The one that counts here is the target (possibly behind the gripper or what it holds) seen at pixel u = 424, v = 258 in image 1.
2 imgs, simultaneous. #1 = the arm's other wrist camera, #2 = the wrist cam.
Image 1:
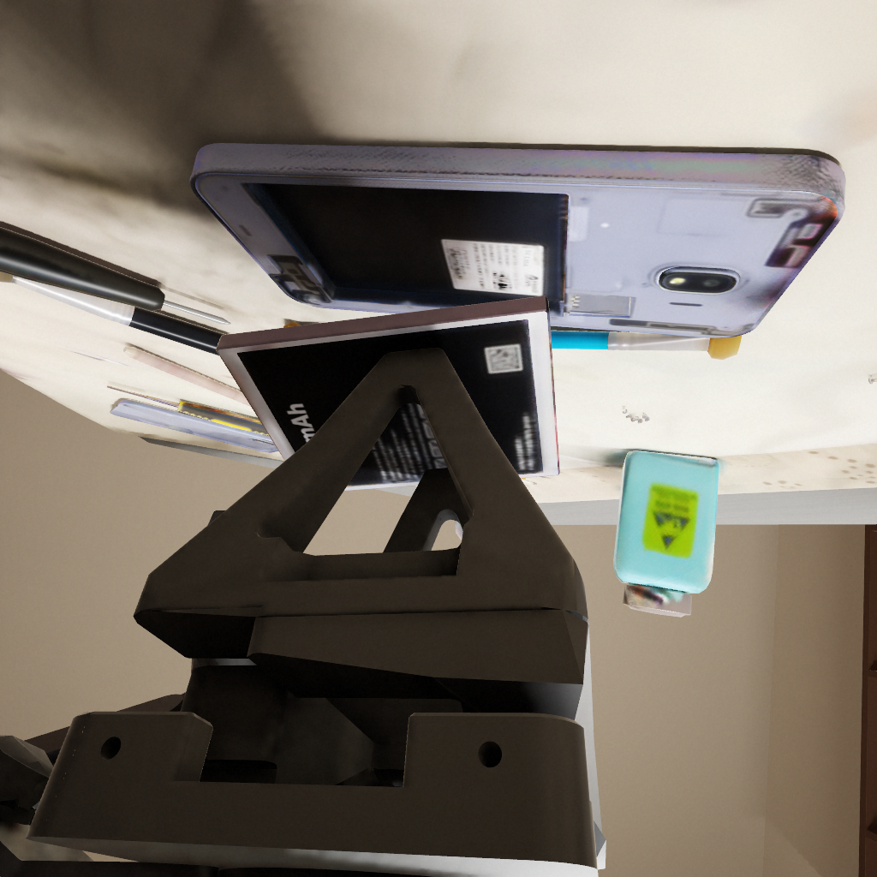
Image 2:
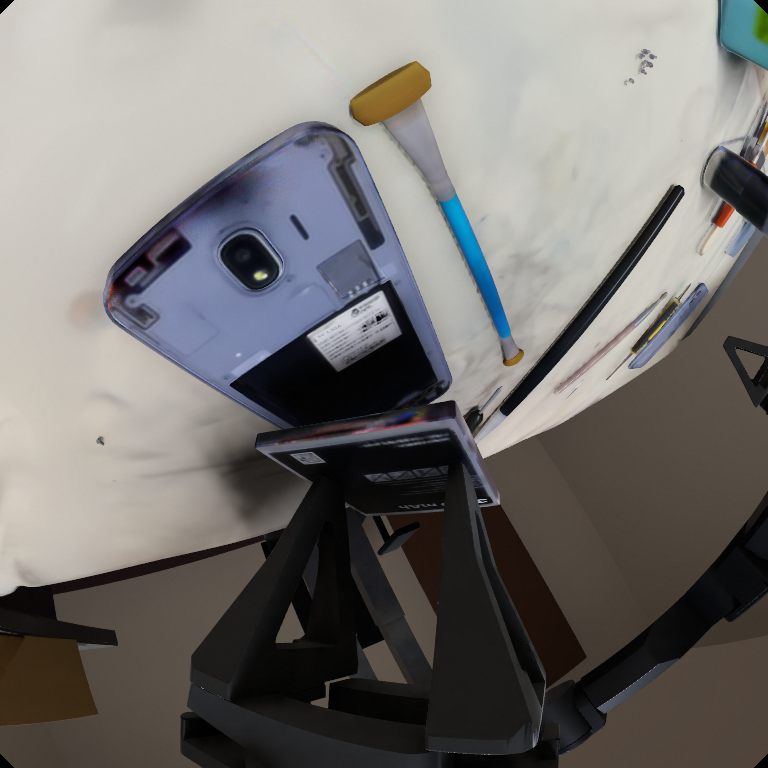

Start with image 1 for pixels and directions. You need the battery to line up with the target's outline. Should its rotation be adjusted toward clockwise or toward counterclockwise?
It should be adjusted toward clockwise.
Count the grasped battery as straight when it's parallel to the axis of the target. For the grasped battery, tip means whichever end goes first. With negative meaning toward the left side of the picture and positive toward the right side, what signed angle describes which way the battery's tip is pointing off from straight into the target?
-3°
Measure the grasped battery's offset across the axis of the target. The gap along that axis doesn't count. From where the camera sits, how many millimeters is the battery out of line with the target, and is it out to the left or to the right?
2 mm, to the right
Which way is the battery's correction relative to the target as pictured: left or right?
Left
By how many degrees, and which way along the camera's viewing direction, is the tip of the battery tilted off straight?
28° away from the camera
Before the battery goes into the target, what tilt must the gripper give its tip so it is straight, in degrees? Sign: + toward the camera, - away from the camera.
+28°
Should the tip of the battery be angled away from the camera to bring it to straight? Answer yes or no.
no
